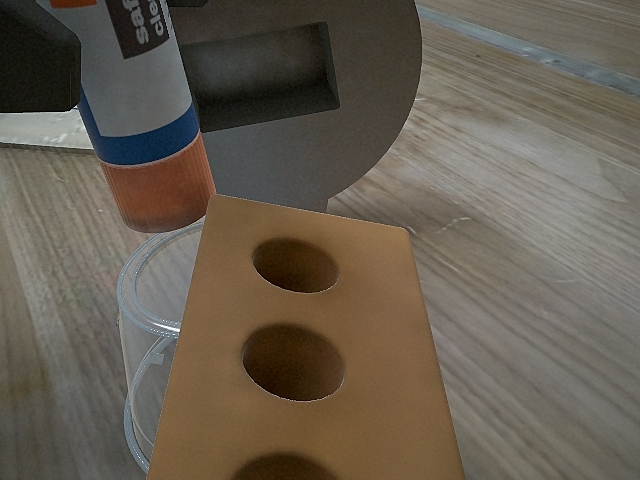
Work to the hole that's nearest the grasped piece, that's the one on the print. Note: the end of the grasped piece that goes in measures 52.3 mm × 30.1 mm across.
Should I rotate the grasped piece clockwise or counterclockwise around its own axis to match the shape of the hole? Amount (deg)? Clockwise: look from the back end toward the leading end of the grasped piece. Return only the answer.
18.7 degrees counterclockwise
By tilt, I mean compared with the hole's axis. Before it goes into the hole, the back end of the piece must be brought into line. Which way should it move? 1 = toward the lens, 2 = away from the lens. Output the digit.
2
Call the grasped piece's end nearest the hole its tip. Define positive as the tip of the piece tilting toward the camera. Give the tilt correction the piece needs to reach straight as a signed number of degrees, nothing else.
2.3
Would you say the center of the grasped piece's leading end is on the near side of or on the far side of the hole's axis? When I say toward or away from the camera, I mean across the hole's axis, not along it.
far side
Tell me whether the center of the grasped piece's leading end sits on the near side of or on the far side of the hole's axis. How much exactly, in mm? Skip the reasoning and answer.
11.0 mm to the far side
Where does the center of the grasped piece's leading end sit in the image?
(303, 256)
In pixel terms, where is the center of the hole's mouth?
(261, 79)
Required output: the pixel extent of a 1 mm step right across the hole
2.7
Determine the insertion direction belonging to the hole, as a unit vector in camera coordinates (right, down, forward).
[-0.19, -0.59, 0.79]
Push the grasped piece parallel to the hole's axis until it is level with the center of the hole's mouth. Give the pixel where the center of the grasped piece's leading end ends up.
(262, 107)
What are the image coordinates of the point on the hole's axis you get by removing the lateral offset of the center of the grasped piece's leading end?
(303, 221)
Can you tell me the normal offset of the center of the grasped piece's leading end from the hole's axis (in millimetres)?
11.3
